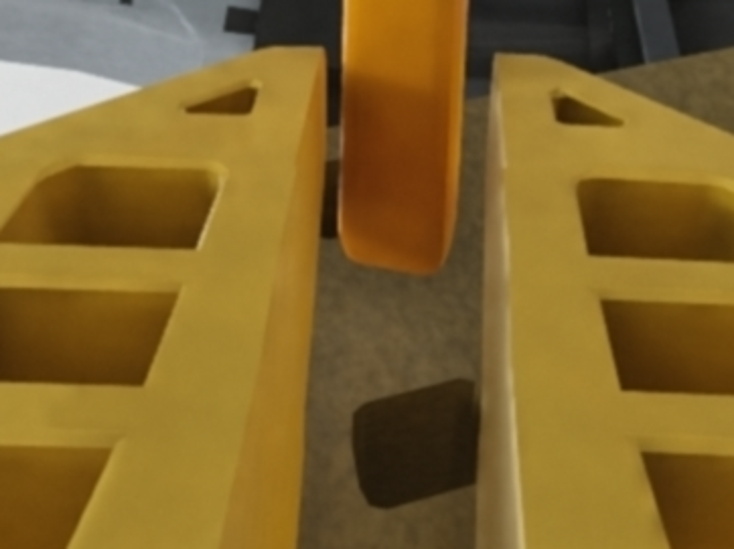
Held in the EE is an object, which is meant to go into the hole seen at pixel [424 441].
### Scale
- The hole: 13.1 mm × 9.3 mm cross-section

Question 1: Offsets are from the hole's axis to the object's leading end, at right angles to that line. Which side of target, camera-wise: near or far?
Far.

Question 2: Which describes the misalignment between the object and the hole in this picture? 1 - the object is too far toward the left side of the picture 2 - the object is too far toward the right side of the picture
1

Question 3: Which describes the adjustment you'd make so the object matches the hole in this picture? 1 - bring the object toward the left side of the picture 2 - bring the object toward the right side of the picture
2

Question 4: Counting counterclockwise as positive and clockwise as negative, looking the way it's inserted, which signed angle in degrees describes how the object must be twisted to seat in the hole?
24.6°

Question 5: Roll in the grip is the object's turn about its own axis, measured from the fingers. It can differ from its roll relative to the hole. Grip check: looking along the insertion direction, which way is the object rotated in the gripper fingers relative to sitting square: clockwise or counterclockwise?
Clockwise
